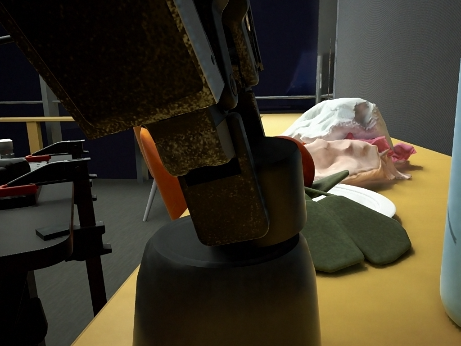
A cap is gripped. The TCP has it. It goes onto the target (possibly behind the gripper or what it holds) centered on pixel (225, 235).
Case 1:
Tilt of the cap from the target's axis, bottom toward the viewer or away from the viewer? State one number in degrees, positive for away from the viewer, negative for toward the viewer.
+8
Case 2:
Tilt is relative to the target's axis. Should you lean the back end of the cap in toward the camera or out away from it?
away
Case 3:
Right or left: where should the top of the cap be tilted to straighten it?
right
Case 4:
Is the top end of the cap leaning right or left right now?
Left
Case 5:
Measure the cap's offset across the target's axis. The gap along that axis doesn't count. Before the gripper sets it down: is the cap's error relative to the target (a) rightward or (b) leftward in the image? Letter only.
a
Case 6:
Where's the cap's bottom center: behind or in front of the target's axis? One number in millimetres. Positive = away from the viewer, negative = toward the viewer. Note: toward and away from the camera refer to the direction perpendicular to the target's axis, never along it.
-1
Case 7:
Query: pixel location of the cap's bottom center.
[255, 219]
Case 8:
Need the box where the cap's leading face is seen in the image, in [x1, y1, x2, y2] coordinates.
[206, 198, 306, 248]
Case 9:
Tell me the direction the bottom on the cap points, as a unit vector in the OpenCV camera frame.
[0.14, 0.93, 0.34]
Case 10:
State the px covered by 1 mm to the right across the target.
2.6
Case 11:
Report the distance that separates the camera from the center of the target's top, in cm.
12.9 cm
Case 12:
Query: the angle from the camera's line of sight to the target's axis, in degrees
68
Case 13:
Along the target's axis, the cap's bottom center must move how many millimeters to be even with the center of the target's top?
6 mm
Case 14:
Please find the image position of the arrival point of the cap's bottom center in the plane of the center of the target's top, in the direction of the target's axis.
[255, 235]
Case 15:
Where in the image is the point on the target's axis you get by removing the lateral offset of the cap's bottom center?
[225, 219]
